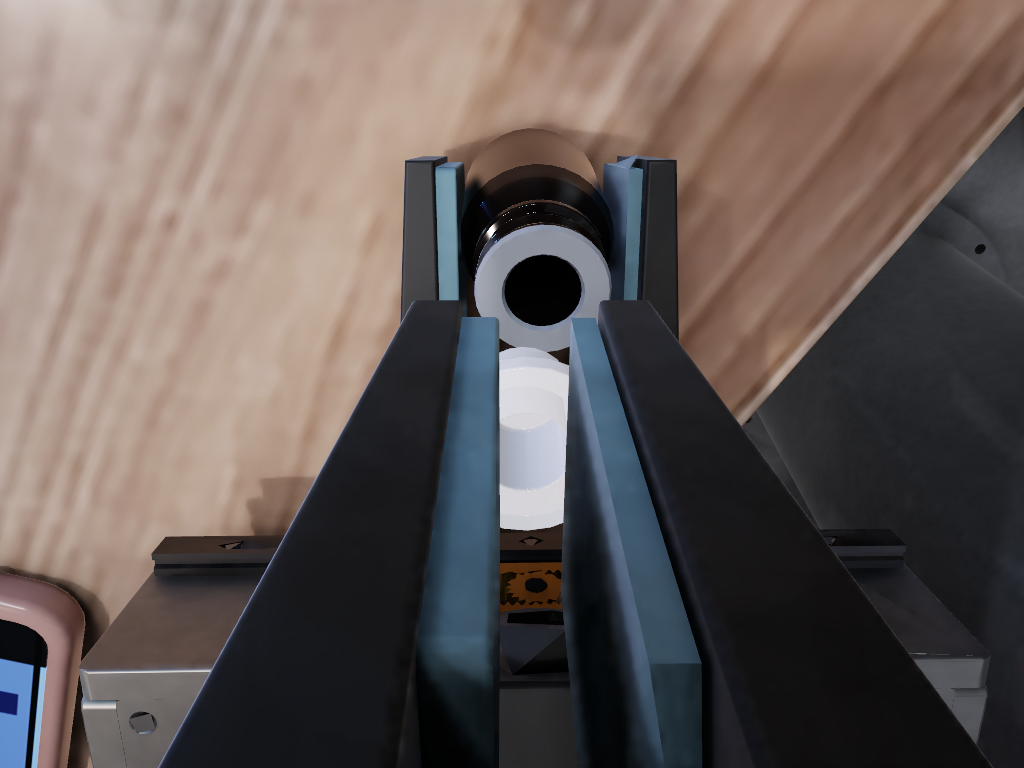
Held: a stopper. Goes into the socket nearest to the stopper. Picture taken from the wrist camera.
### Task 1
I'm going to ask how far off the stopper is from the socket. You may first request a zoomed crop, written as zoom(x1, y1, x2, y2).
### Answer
zoom(370, 170, 730, 530)
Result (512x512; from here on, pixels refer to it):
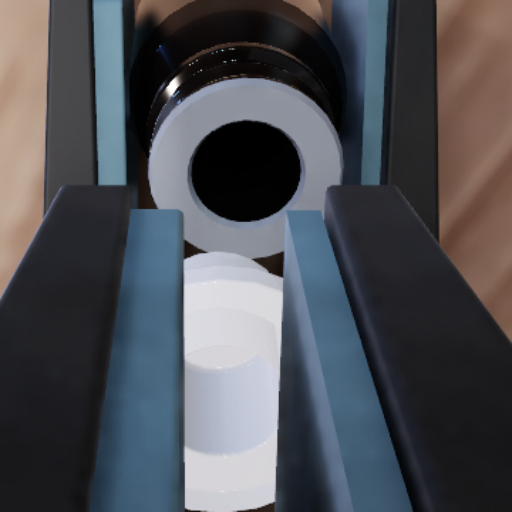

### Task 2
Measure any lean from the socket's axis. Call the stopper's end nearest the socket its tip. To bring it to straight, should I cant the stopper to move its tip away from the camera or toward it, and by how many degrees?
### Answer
Tip toward the camera, 4°

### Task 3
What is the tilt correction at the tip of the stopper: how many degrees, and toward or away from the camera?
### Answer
4° toward the camera

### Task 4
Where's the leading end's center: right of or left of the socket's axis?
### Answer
left

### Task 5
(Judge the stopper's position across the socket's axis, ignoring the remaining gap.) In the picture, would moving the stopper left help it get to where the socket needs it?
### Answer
No

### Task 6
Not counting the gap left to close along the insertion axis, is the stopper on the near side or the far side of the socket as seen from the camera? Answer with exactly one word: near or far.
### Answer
near

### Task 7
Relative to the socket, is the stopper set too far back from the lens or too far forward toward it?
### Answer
Too far forward toward the lens, 3.1 mm.
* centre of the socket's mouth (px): [246, 176]
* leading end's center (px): [217, 313]
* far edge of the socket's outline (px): [250, 226]
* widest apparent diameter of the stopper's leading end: 140 px
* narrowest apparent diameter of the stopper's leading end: 124 px
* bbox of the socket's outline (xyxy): [190, 122, 302, 226]
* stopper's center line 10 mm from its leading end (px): [220, 383]
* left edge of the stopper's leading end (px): [147, 320]
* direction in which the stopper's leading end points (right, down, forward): [-0.01, -0.44, 0.90]
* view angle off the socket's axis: 24 degrees

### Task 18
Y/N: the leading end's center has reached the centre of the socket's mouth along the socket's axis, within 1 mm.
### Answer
no
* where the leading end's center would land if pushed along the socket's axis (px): [207, 150]
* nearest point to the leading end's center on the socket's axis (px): [268, 344]
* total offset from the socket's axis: 4.7 mm
